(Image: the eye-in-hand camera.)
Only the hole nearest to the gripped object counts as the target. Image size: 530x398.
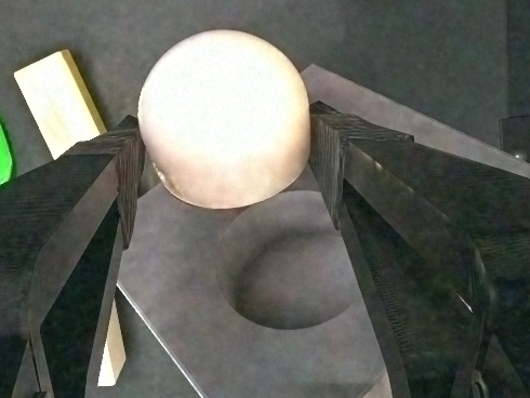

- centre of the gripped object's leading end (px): [233, 155]
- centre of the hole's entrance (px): [291, 253]
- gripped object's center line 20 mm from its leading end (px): [217, 88]
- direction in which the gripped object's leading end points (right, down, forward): [0.22, 0.81, 0.54]

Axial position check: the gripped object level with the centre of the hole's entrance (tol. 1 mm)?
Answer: no
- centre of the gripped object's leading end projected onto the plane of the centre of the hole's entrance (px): [264, 230]

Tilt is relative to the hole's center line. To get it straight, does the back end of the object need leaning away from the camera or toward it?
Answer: Toward the camera

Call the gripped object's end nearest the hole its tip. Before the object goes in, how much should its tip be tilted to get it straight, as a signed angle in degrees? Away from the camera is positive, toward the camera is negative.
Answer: +2°

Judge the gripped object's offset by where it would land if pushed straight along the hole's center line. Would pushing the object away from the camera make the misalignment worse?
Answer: Yes

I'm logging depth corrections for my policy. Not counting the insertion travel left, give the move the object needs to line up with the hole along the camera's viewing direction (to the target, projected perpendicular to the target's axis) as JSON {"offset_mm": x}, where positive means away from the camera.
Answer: {"offset_mm": -10.1}

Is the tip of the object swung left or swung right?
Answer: It's swung left.

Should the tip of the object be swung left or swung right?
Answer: It should be swung right.

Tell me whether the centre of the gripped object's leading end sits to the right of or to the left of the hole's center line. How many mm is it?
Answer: 4.4 mm left

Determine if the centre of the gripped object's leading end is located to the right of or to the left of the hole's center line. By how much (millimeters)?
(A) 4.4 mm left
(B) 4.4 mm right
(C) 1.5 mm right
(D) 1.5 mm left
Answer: A
